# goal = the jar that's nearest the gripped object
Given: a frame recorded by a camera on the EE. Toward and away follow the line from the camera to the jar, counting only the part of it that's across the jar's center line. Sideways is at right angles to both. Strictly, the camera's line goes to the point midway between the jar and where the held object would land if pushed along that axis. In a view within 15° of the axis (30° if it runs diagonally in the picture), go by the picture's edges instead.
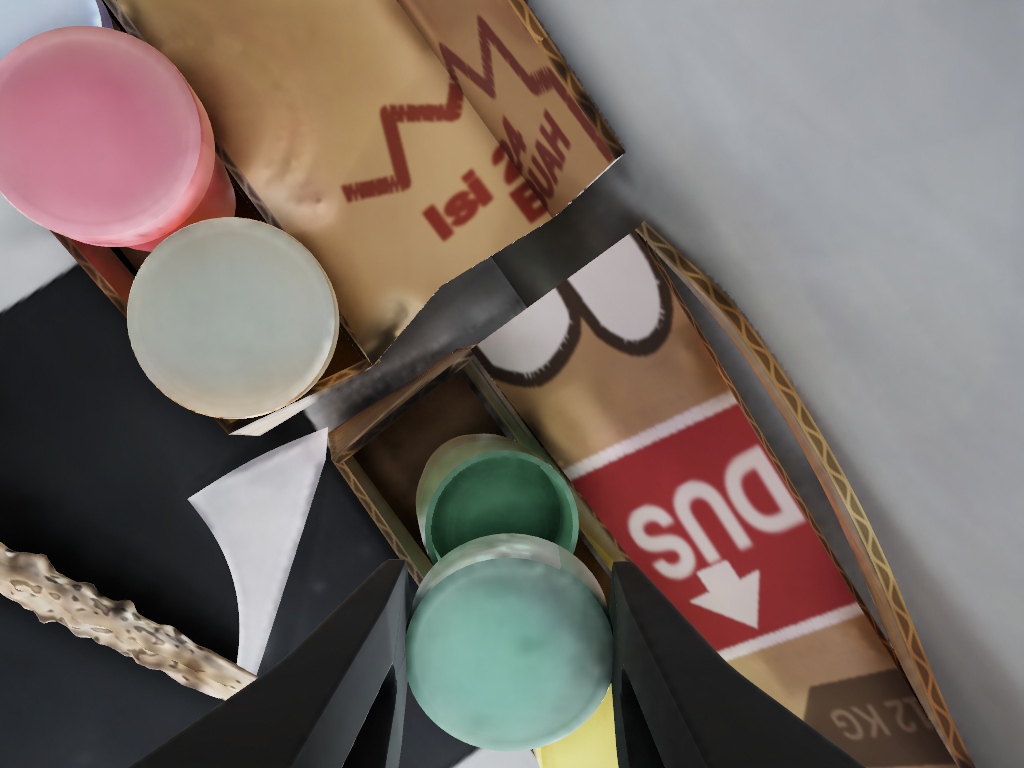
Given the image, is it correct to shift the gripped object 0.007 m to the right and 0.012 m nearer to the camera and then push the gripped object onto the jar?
No. Swing the gripped object's back end 13° to the right and 4° nearer to the camera, pivoting on its leading end. Then make that move, and push it straight on.

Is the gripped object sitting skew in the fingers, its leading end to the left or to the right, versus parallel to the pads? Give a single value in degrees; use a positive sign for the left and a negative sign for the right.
0
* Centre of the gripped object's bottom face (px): [509, 627]
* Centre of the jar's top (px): [503, 527]
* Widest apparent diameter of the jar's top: 158 px
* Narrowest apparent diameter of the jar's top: 151 px
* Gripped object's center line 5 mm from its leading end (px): [509, 643]
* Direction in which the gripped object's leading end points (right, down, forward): [0.00, -0.19, 0.98]
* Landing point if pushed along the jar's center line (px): [502, 612]
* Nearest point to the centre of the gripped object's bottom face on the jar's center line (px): [510, 537]
